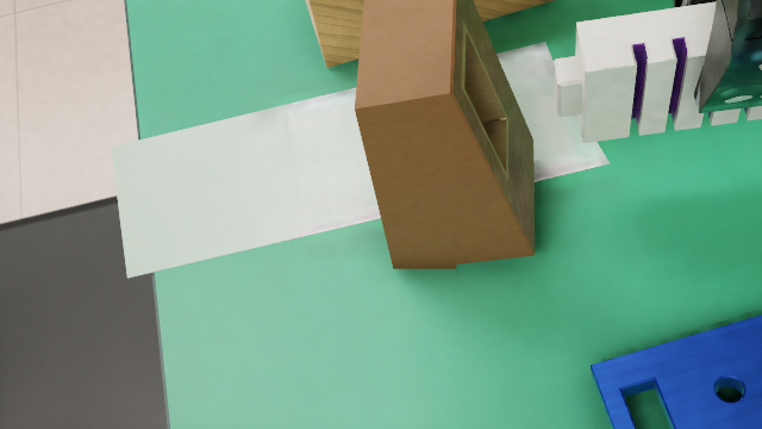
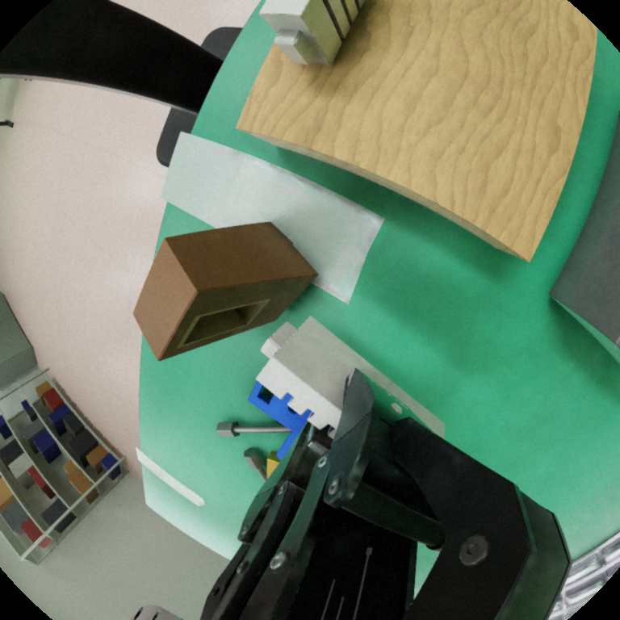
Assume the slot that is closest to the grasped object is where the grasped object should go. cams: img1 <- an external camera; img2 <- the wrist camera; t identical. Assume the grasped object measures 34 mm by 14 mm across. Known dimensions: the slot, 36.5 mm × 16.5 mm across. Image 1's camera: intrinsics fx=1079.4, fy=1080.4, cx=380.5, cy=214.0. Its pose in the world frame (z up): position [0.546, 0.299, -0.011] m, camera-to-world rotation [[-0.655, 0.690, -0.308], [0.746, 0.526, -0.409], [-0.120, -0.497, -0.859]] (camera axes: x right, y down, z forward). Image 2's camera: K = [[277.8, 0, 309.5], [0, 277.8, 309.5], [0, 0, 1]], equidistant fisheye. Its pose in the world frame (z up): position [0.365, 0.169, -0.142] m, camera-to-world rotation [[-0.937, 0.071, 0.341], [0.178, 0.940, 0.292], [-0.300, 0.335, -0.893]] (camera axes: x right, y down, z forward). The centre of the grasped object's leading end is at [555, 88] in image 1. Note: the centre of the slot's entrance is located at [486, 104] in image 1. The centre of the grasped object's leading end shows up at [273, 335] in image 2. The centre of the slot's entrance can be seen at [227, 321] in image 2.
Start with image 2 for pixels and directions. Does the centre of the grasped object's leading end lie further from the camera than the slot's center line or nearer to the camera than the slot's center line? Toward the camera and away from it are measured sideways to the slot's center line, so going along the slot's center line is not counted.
Further

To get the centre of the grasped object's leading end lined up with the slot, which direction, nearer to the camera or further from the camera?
Nearer

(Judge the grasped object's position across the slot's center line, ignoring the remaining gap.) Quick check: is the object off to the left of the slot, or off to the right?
It's off to the right.

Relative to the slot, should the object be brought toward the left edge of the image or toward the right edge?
It should be brought toward the left edge.

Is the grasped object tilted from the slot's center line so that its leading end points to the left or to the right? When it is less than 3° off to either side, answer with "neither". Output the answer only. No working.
Left

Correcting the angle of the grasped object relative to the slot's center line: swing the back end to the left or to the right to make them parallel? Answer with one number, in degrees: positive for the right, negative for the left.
-13

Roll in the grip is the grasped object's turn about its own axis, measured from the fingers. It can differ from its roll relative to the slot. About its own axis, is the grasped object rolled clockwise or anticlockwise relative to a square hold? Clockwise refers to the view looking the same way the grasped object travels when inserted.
Anticlockwise

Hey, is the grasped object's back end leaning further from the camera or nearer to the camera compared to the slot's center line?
Further

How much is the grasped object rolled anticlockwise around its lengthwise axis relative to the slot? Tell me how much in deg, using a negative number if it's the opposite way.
5
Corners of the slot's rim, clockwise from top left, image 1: [466, 30], [506, 118], [506, 172], [464, 88]
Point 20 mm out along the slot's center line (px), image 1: [569, 91]
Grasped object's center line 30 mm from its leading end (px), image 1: [679, 71]
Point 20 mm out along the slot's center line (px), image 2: [257, 362]
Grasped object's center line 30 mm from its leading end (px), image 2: [334, 384]
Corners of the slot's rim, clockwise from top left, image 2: [200, 316], [266, 301], [246, 324], [182, 345]
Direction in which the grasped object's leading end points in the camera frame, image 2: [-0.78, -0.63, 0.06]
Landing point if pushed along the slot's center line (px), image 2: [250, 305]
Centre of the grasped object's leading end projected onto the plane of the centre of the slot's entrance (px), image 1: [496, 98]

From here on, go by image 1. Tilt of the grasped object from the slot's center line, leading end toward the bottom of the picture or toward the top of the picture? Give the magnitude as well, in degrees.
Up, 1°
